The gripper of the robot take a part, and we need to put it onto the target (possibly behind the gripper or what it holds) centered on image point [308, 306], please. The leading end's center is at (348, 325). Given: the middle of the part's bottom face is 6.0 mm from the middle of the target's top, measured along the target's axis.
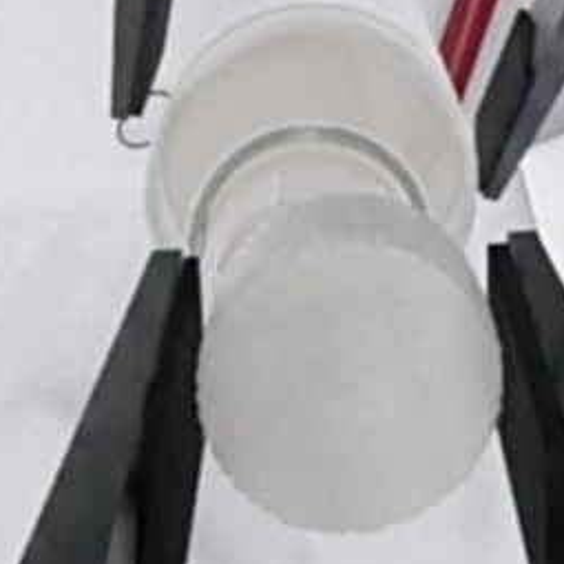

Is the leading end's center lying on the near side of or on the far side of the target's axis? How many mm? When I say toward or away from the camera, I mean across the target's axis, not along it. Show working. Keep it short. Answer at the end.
Leading end at (348, 325), target at (308, 306)
Gap along the axis ≈ 6.0 mm
Pushed straight on, it lands at (347, 305)
Its miss has a component of 0.2 px to the near side
Scale that way ≈ 6.61 px/mm
Offset = 0.2 / 6.61 = 0.0 mm
=> 0.0 mm
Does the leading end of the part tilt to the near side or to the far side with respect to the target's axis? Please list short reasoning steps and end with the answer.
Leading end at (348, 325)
10 mm back along its center line: (350, 356)
If it were straight, that would be at (350, 363)
The difference has a component of 6.5 px to the near side
At about 7.29 px/mm, that's 6.5 / 7.29 = 0.9 mm
Its back end leans asin(0.9 / 10) = 5° that way, so its leading end points to the far side
=> Far side
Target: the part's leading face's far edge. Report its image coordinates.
(349, 462)
